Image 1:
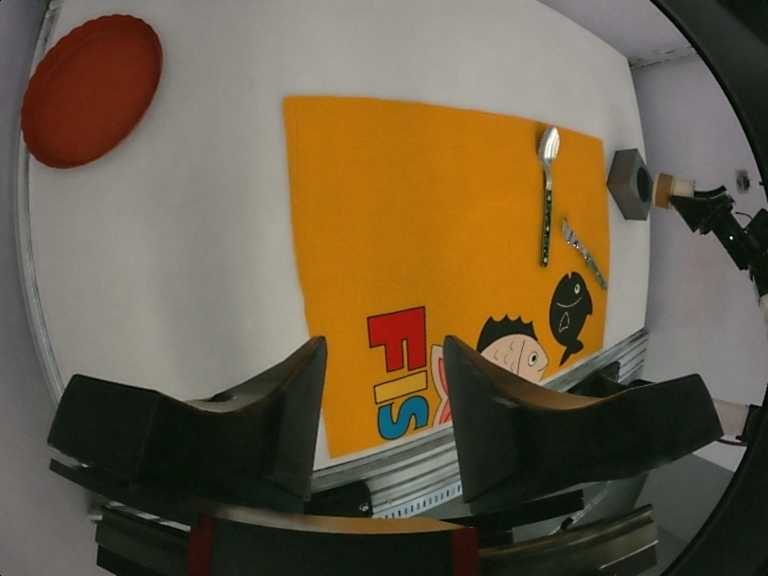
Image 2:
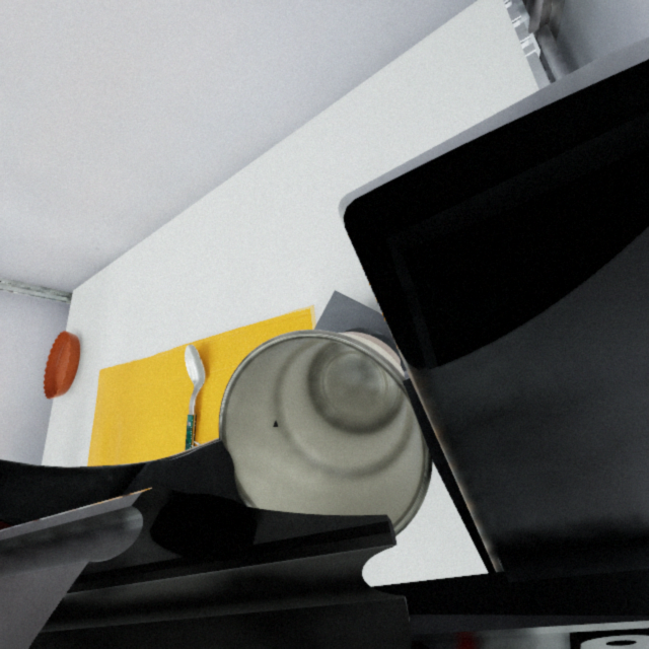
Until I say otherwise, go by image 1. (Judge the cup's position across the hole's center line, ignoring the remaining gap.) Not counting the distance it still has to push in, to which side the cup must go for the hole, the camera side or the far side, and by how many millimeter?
To the camera side, 6.0 mm.
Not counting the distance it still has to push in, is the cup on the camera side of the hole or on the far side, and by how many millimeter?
On the far side, 6.0 mm.
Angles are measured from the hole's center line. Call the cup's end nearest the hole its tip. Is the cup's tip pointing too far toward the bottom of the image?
No
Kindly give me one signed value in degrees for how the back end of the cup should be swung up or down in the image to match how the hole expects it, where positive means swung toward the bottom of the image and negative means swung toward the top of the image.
-15°
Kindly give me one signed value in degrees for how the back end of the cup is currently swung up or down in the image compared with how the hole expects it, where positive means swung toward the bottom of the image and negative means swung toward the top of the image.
+15°
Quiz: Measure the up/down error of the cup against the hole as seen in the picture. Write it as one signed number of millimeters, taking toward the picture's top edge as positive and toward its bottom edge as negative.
-7.6 mm
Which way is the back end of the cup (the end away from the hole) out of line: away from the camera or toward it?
Away from the camera
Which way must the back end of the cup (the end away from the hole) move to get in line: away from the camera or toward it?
Toward it
